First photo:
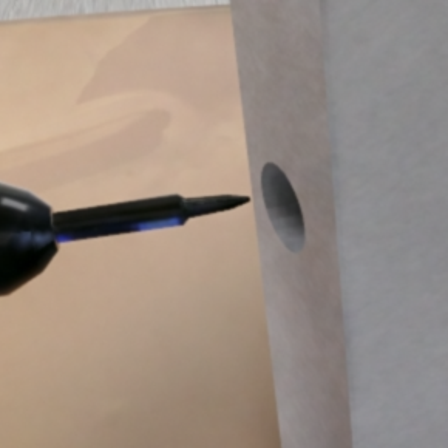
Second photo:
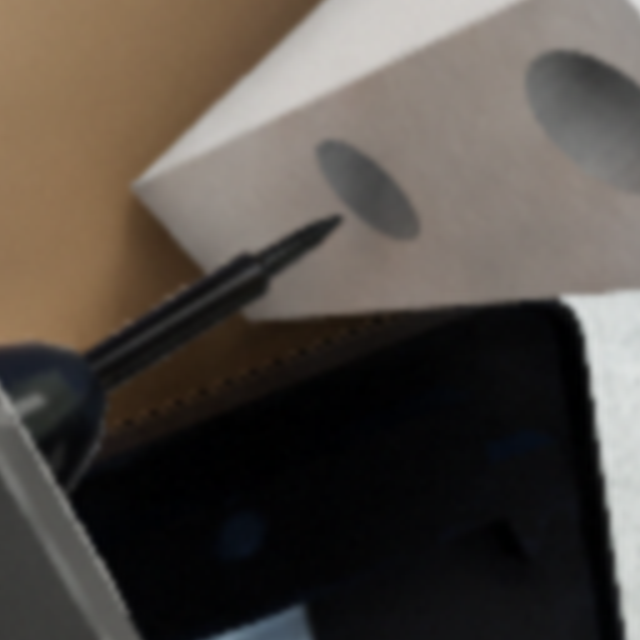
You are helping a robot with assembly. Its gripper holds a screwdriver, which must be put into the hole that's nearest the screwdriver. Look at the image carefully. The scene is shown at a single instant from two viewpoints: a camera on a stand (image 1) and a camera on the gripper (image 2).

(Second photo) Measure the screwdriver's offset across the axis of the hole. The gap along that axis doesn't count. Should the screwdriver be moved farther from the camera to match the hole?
Yes
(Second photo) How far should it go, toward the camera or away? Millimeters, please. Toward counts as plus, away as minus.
-2.4 mm
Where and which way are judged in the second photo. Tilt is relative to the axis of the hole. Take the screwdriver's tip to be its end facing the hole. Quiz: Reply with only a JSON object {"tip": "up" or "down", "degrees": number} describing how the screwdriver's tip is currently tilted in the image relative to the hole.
{"tip": "down", "degrees": 11.0}
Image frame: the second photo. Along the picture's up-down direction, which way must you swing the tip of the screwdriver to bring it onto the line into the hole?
Upward
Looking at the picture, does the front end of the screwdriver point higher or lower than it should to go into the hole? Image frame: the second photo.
lower
